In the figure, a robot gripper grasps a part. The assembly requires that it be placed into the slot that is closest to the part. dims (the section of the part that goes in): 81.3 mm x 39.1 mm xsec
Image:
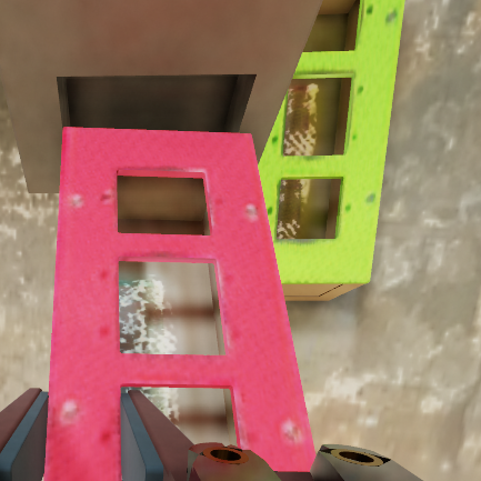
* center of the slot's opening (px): (149, 132)
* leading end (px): (150, 178)
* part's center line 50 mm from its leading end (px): (154, 259)
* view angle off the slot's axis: 32 degrees

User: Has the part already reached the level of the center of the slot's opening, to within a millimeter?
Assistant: no
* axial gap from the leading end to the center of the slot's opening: 17.7 mm
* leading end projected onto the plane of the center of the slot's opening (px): (150, 152)
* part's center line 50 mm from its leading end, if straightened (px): (150, 263)

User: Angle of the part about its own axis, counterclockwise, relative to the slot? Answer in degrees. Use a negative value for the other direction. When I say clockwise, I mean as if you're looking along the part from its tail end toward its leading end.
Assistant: -3

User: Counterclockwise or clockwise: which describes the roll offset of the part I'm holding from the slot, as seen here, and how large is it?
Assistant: Clockwise, 3°.

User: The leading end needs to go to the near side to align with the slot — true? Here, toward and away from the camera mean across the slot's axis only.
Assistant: yes

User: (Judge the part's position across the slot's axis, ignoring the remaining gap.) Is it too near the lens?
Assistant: No

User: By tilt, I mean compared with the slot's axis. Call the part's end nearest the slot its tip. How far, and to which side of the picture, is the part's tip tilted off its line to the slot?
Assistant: 2° to the left

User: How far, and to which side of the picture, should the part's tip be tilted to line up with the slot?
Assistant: 2° to the right

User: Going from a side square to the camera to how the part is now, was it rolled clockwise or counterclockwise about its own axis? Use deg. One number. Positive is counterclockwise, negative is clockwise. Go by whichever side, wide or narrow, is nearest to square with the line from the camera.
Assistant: -13

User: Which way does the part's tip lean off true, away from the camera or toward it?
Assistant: Away
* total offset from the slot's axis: 8.3 mm
